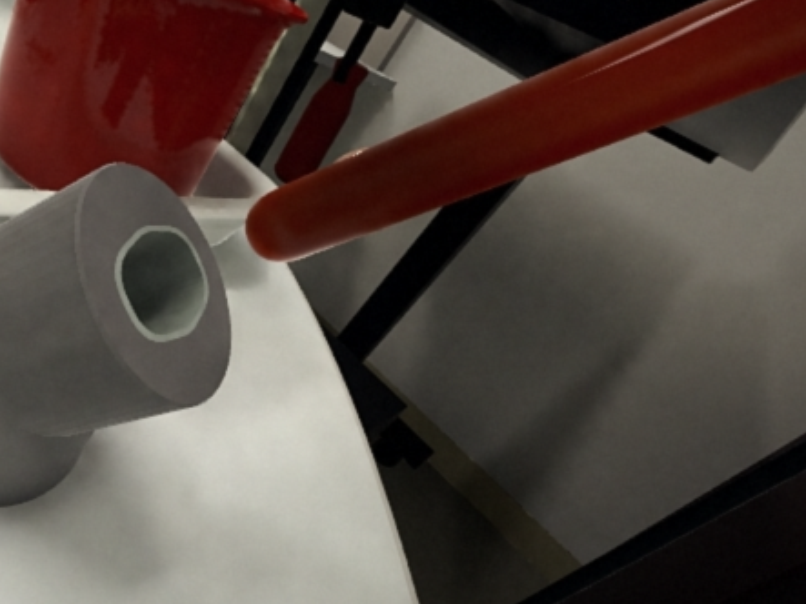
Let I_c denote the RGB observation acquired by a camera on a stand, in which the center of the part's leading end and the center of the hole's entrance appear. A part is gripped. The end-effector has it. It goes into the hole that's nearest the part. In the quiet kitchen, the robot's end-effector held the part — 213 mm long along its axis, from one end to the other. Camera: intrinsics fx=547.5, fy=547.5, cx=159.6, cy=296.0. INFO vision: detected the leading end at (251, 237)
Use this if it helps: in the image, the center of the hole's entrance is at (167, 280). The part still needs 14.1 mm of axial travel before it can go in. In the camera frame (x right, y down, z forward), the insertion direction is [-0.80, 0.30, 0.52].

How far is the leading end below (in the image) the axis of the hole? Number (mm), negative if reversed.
-1.3
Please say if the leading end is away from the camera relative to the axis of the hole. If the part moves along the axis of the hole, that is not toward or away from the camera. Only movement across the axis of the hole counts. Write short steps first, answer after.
Leading end at (251, 237), hole at (167, 280)
Gap along the axis ≈ 14.1 mm
Pushed straight in, it lands at (170, 269)
Its miss has a component of 6.6 px away from the camera
Scale that way ≈ 3.25 px/mm
Offset = 6.6 / 3.25 = 2.0 mm
=> yes
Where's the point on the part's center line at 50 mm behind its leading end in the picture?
(732, 43)
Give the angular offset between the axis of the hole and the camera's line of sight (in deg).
60°
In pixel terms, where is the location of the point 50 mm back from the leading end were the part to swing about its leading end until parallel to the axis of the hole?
(730, 45)
